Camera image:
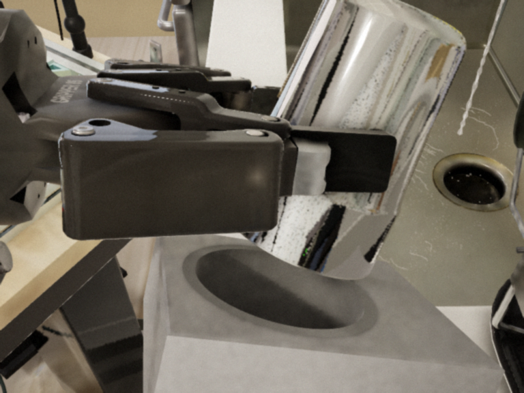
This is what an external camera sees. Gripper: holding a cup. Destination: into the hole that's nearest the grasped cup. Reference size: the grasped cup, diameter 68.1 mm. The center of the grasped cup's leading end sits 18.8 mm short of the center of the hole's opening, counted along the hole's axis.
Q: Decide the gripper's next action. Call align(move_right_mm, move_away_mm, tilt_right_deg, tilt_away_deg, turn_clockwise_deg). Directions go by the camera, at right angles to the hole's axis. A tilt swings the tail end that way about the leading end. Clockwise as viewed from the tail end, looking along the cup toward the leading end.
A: align(-1.7, -11.6, -9, 3, 0)
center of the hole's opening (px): [279, 283]
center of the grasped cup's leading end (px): [297, 235]
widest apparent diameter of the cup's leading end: 161 px
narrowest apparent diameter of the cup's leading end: 52 px
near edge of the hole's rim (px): [269, 320]
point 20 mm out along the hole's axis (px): [292, 239]
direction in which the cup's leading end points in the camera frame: [-0.38, 0.88, 0.28]
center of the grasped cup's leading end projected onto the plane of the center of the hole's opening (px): [286, 275]
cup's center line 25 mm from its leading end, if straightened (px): [312, 179]
